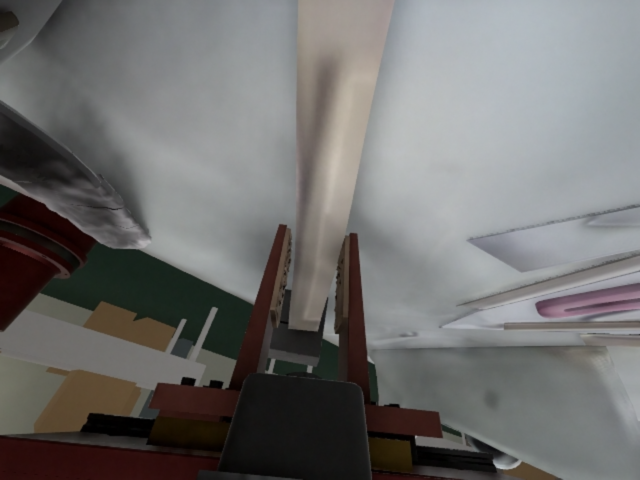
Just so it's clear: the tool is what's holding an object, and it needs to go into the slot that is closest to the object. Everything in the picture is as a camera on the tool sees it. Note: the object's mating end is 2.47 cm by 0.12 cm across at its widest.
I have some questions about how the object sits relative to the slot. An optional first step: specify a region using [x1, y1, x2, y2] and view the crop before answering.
[240, 270, 340, 370]
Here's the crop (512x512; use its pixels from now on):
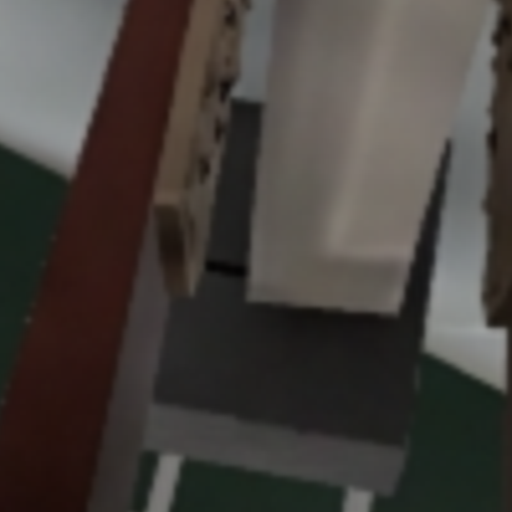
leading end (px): (323, 305)
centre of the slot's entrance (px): (277, 278)
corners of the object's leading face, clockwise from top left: (249, 293), (398, 309), (397, 317), (247, 300)
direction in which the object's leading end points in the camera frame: [-0.10, 0.62, 0.77]
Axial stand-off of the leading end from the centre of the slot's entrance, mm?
Hard to tell from this far: roughly 0 to 8 mm. A closer look would help.
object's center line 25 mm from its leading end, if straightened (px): (328, 251)
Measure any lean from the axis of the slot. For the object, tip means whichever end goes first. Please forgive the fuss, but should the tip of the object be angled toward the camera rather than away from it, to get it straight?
No
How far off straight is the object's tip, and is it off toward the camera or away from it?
2°, toward the camera
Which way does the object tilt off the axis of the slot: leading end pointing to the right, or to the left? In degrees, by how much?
1° left
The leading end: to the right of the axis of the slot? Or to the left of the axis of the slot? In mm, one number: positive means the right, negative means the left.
7.8
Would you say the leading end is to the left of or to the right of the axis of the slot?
right
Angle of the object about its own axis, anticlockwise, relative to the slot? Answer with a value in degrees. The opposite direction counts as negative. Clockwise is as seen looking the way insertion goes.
4
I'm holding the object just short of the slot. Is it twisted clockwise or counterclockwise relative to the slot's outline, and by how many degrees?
Counterclockwise, 4 degrees.
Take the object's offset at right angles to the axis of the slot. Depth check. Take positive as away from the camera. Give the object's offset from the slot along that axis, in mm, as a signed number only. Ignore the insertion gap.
-4.3
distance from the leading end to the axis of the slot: 8.9 mm
